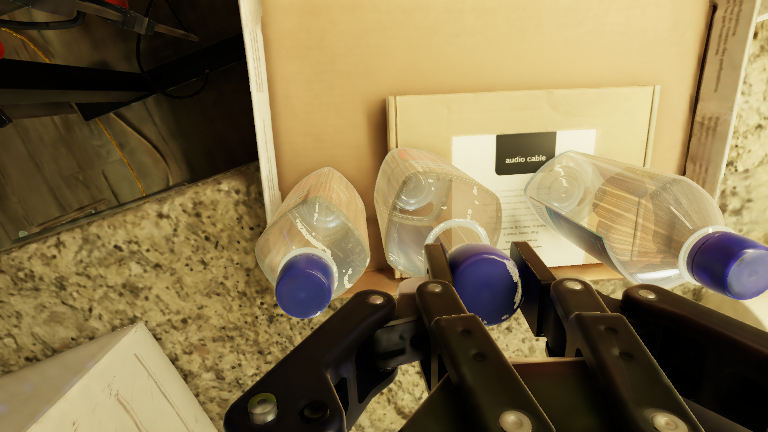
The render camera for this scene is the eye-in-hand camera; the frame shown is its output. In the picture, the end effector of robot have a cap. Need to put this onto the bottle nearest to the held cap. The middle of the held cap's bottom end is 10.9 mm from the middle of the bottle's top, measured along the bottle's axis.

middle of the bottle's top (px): x=467, y=266
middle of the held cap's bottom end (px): x=474, y=276
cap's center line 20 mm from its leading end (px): x=486, y=289
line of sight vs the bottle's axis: 28.6°
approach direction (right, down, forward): [-0.08, -0.28, 0.96]
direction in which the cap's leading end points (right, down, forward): [0.01, -0.09, 1.00]
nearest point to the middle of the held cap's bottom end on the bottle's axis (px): x=474, y=277
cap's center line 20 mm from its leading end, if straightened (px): x=490, y=299
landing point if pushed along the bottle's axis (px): x=467, y=266
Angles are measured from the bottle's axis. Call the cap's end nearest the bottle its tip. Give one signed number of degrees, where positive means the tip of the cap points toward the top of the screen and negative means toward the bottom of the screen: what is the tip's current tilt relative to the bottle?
-11.5
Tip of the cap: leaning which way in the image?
Right
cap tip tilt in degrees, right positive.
5.0
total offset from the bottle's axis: 0.2 mm
